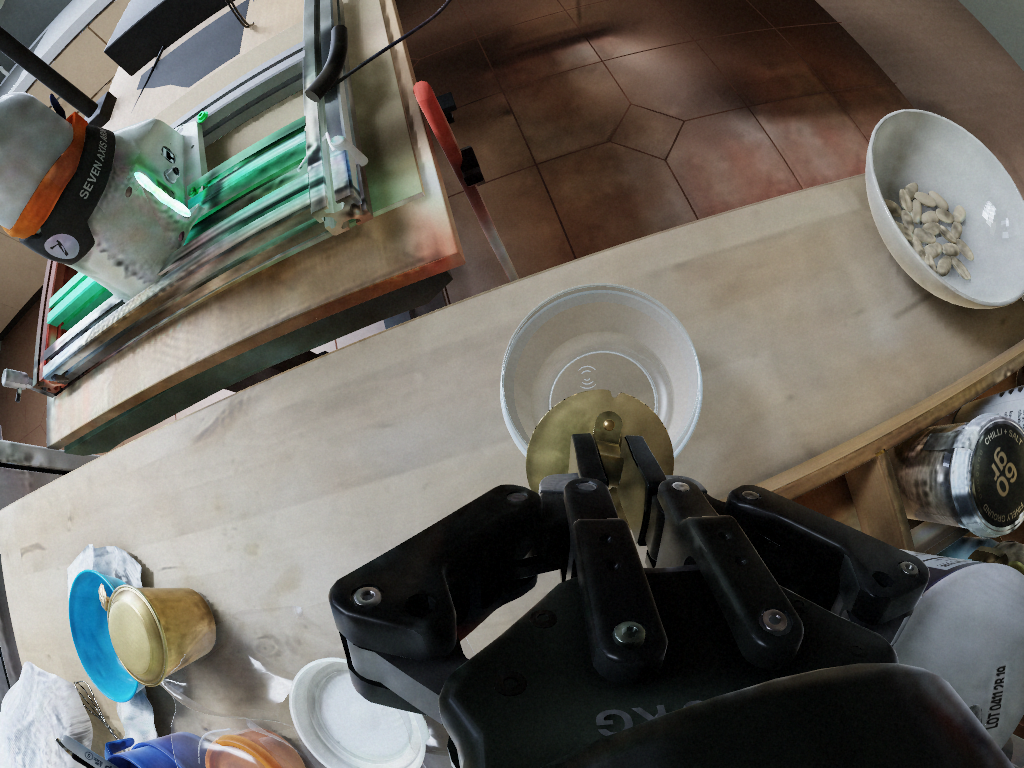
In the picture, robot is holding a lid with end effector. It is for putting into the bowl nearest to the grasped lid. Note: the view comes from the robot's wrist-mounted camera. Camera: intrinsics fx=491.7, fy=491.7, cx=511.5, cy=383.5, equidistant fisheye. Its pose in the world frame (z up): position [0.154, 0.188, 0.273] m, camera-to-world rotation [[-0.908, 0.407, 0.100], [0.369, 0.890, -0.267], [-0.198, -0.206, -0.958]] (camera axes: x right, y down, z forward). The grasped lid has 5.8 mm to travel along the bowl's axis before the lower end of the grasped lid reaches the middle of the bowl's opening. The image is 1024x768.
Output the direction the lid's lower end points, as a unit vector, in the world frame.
[0.02, -0.17, -0.99]
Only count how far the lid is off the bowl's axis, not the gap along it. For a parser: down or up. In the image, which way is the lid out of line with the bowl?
down
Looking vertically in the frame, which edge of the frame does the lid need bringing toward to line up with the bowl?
The top edge
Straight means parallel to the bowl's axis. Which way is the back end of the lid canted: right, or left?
It's canted right.
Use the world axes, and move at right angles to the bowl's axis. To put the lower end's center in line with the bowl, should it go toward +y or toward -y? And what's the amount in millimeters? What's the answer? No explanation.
-y, 33.9 mm
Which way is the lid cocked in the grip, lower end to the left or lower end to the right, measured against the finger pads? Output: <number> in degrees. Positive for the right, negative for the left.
6
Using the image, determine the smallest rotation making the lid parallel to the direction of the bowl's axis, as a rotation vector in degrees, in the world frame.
[10, 1, 0]
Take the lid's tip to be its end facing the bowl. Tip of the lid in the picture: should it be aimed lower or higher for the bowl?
lower
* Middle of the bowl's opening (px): [599, 376]
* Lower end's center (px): [600, 463]
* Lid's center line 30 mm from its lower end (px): [605, 472]
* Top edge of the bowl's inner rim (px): [595, 285]
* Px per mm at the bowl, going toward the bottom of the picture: 2.3
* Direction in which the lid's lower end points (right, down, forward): [0.11, 0.06, 0.99]
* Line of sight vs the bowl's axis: 13°
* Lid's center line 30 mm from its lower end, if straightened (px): [598, 459]
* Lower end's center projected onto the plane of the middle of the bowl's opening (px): [600, 464]
